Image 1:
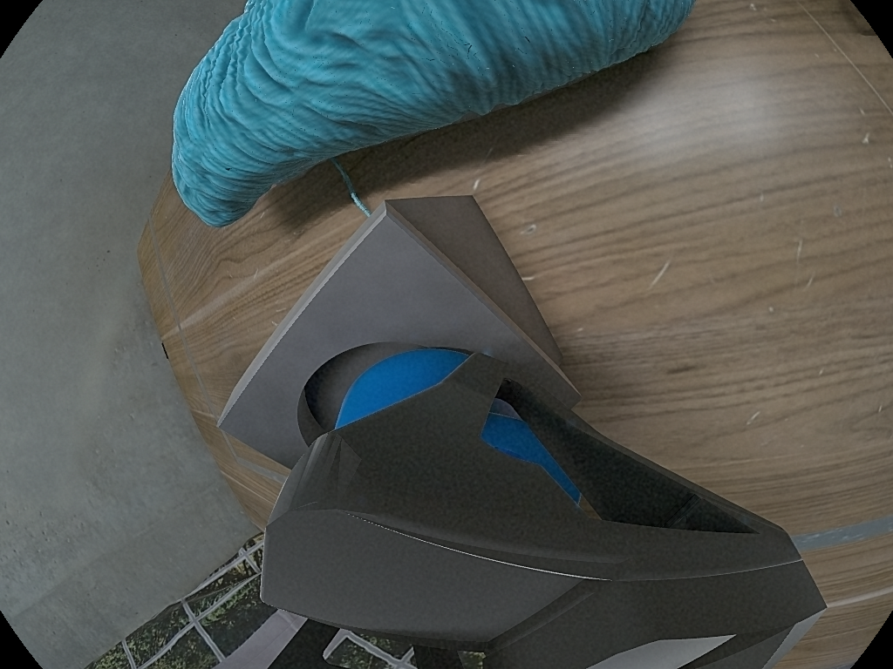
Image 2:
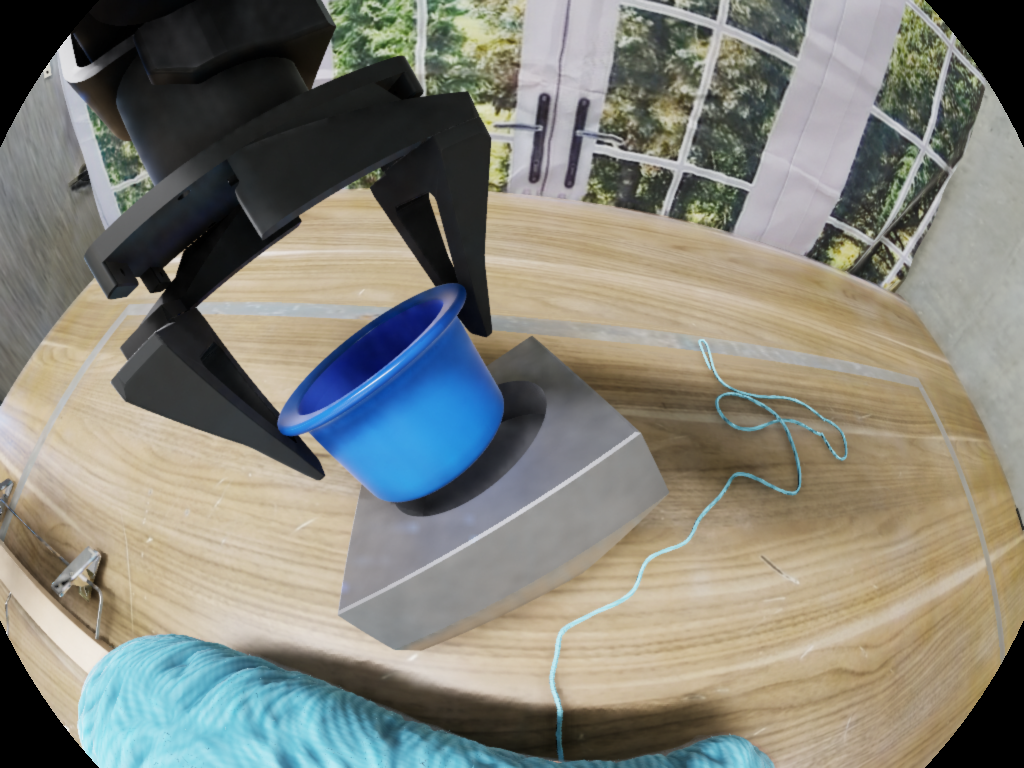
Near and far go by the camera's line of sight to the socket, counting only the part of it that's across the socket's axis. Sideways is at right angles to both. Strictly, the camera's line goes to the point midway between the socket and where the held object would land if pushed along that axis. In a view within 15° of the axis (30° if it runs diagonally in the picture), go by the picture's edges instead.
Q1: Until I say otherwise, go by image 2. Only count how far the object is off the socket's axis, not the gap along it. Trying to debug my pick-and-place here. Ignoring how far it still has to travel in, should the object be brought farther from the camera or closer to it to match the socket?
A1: Closer

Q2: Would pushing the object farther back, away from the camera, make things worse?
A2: Yes

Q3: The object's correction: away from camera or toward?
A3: Toward the camera.

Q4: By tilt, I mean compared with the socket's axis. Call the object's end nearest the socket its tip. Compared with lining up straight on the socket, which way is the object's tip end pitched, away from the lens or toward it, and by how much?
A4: Away from the lens, 5.2°

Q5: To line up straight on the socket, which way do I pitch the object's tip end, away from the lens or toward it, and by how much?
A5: Toward the lens, 5.2°

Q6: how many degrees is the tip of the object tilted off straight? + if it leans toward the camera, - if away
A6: -5.2°

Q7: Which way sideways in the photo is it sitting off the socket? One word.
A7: left

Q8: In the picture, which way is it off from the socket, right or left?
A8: left

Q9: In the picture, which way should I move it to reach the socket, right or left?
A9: right

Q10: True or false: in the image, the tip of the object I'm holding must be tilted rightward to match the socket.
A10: True
